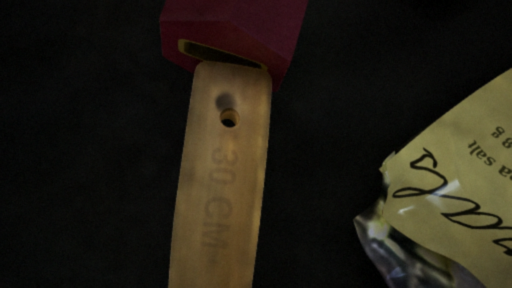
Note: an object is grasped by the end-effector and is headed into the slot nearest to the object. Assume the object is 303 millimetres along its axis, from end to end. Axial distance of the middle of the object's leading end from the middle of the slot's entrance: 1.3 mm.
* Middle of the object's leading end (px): [234, 68]
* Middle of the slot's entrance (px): [222, 58]
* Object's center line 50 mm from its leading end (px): [215, 218]
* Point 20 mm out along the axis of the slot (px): [204, 113]
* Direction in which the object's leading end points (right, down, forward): [0.10, -0.94, 0.32]
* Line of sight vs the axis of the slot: 64°
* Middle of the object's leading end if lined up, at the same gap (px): [221, 62]
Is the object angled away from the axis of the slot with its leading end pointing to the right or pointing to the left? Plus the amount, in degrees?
Left, 10°
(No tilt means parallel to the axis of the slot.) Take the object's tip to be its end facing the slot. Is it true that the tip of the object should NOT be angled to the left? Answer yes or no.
yes
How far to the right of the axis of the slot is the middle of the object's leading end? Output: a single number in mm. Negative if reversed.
+4.6
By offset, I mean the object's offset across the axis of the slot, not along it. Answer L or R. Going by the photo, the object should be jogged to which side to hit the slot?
L
